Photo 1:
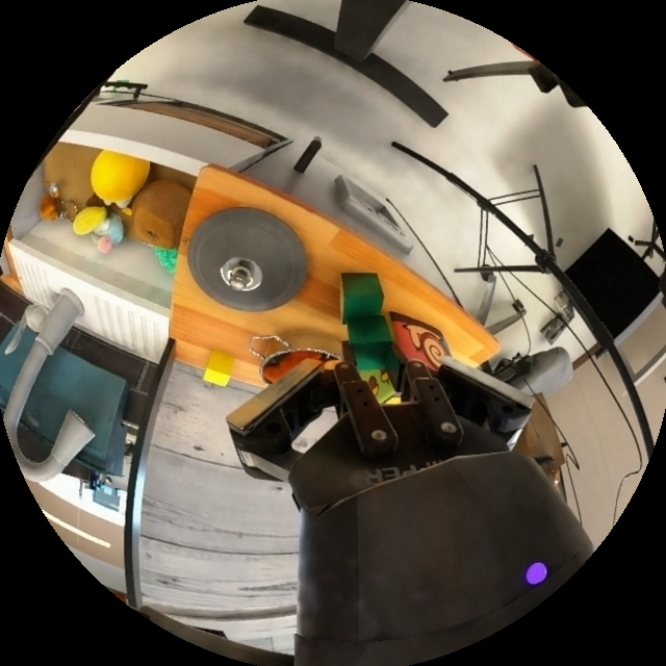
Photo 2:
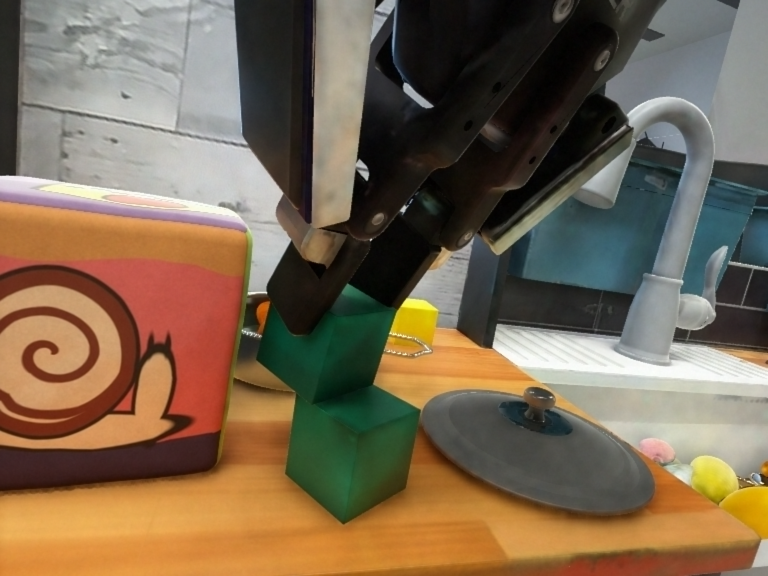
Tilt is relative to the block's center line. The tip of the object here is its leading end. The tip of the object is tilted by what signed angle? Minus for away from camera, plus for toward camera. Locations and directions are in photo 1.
-9°
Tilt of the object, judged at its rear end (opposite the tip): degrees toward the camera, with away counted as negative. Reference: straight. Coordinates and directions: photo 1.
9°
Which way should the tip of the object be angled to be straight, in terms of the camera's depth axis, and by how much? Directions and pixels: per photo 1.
Toward the camera, 9°
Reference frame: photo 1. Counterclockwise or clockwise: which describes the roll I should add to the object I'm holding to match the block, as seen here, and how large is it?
Clockwise, 4°.
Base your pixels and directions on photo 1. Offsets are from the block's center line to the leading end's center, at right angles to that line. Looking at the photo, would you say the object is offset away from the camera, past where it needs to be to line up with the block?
Yes
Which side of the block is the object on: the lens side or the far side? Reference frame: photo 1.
the far side
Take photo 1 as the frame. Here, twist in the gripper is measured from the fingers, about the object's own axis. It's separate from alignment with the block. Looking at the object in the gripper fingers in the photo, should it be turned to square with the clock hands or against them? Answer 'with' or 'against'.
with
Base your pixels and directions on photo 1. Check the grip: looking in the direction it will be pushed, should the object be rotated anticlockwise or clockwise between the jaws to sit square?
It should be rotated clockwise between the jaws.
